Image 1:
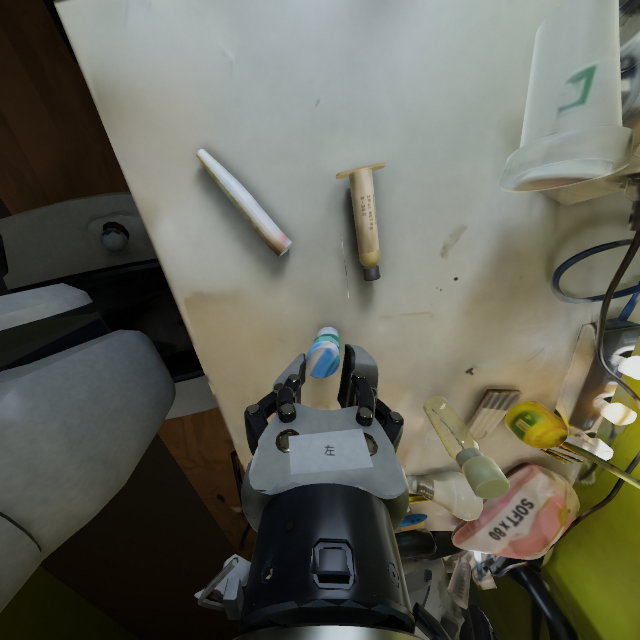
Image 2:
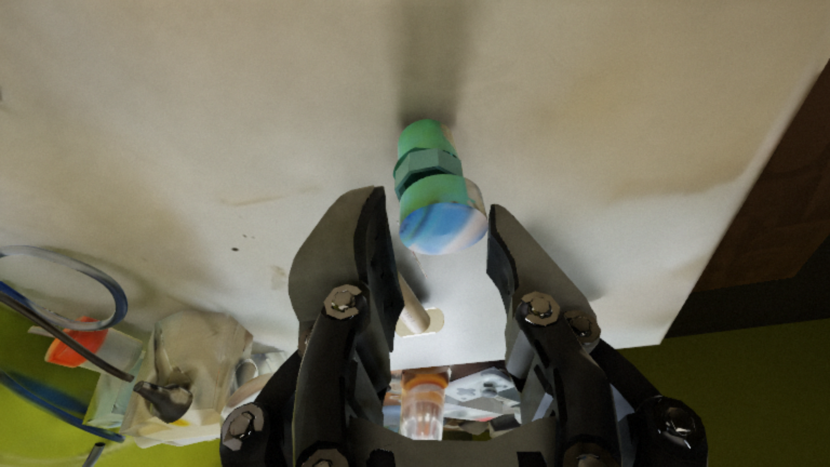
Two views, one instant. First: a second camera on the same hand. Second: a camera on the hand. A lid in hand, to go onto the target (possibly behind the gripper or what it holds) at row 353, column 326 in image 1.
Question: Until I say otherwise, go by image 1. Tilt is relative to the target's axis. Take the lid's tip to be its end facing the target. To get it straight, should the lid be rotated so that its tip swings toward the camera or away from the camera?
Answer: Toward the camera
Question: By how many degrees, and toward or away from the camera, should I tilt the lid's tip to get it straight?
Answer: 3 degrees, toward the camera.
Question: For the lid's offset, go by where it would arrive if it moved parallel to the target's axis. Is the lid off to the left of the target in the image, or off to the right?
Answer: It's off to the left.
